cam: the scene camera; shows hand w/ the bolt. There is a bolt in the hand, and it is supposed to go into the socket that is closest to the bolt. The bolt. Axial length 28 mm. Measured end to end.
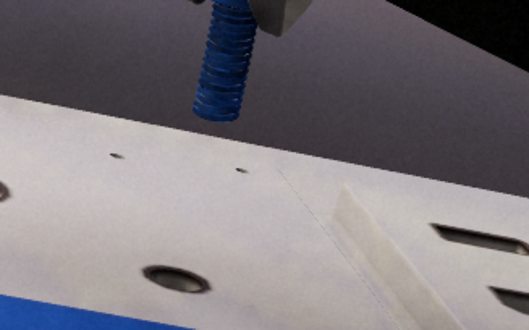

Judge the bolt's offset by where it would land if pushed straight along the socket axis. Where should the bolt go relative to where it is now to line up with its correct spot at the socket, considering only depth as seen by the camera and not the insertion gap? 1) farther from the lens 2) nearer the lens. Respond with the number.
1
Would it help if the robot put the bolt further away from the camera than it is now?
Yes
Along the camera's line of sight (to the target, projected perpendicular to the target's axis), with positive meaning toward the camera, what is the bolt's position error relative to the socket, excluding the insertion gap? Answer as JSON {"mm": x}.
{"mm": 2.6}
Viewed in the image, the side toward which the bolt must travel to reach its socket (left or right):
Right
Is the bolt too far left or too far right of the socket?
left
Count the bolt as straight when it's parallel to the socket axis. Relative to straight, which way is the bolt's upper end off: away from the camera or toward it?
Its upper end is off toward the camera.
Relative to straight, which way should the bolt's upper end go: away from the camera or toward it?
Its upper end should go away from the camera.
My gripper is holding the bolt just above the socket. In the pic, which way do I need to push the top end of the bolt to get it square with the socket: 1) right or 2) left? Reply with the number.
1
